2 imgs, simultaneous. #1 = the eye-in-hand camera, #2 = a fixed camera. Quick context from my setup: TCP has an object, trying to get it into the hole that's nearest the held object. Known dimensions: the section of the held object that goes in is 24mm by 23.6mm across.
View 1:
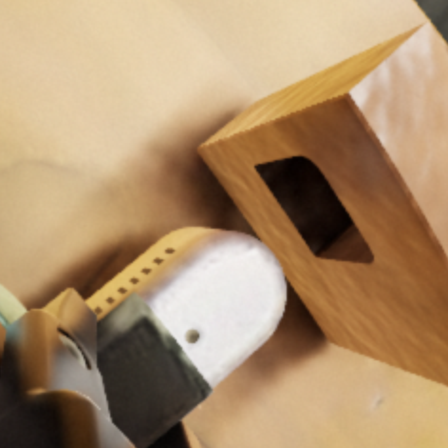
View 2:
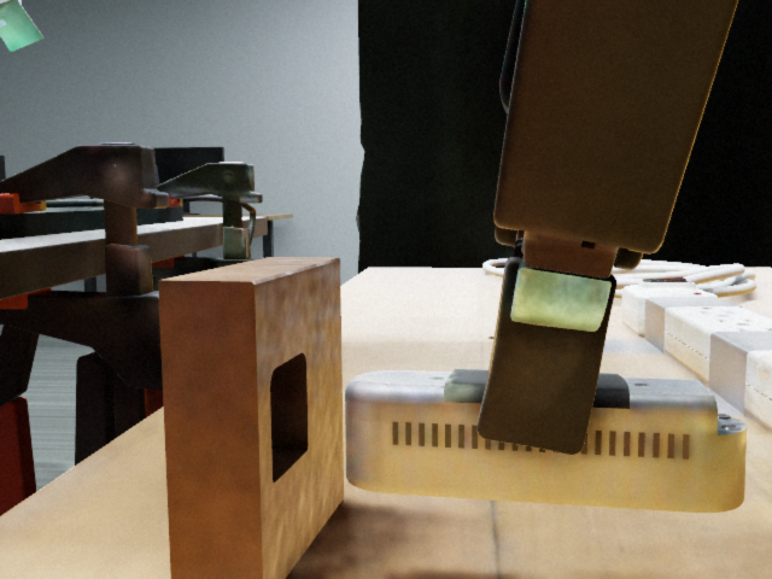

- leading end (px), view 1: (253, 251)
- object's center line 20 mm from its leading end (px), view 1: (178, 317)
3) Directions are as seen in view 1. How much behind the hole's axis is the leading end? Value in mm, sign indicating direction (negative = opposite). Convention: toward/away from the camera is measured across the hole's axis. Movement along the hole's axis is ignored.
1.6
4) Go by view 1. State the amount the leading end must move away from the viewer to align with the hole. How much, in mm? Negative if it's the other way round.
-1.6
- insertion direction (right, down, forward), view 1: [0.78, -0.61, 0.10]
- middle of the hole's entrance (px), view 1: (313, 211)
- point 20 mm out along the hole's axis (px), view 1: (241, 275)
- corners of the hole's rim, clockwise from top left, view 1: (252, 165), (308, 153), (380, 265), (315, 257)
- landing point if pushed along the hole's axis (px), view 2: (288, 424)
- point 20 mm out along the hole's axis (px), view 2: (371, 418)
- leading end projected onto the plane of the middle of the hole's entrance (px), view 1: (304, 206)
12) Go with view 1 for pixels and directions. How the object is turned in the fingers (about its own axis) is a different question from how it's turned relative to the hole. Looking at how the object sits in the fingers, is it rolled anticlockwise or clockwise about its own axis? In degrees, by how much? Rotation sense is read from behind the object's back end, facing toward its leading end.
3° clockwise
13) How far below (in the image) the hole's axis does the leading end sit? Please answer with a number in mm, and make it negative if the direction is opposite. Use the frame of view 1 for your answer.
-2.0
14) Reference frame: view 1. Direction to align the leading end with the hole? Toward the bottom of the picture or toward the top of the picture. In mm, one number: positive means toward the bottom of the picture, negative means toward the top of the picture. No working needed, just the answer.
2.0
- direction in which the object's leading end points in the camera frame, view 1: [0.77, -0.63, 0.10]
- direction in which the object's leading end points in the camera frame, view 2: [-0.98, -0.01, 0.20]
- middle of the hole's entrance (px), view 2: (290, 413)
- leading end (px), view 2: (347, 427)
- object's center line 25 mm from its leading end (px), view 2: (453, 432)
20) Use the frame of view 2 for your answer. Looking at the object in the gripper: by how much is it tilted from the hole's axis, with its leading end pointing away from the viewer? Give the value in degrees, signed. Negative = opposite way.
-1
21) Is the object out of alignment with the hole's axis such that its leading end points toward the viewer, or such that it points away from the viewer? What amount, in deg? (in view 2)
1° toward
